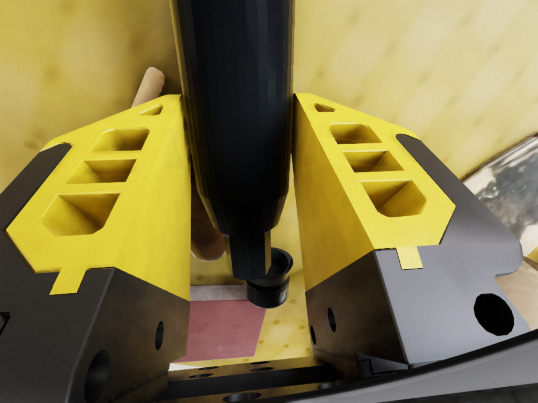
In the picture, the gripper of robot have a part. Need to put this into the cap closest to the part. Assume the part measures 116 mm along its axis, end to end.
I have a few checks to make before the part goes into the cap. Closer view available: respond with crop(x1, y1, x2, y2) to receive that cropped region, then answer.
crop(110, 80, 390, 360)
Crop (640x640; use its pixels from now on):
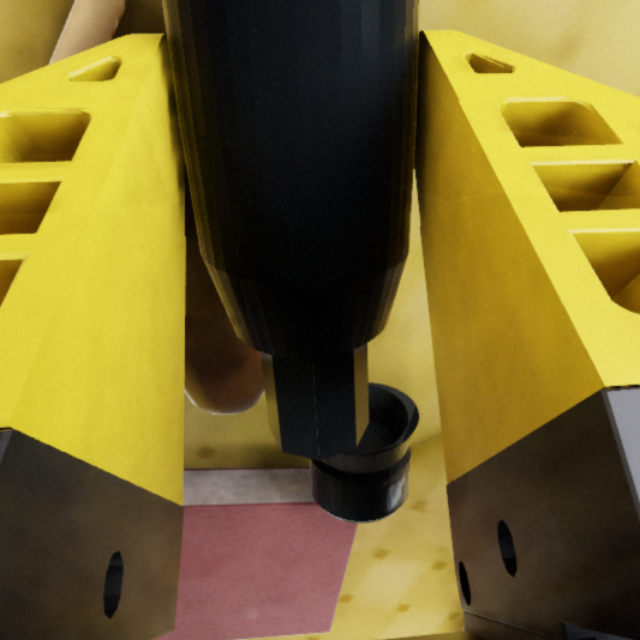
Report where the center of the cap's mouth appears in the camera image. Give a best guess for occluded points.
(361, 417)
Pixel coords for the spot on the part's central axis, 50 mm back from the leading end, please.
(305, 172)
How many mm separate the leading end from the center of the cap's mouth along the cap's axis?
14.9 mm
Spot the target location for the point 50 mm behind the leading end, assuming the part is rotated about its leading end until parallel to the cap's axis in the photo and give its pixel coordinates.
(312, 180)
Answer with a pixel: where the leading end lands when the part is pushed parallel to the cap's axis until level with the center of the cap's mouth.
(320, 479)
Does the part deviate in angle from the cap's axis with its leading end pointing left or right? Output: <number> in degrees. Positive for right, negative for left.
1
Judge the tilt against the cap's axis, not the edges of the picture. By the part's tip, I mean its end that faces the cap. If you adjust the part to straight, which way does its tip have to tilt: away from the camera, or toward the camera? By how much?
Away from the camera, 4 degrees
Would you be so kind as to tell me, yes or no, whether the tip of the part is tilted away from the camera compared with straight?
No
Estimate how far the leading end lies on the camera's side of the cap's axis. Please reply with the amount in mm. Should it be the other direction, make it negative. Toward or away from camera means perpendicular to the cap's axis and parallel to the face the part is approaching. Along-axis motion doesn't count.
17.7
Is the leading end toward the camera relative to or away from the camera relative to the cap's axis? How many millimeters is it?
Toward, 17.7 mm
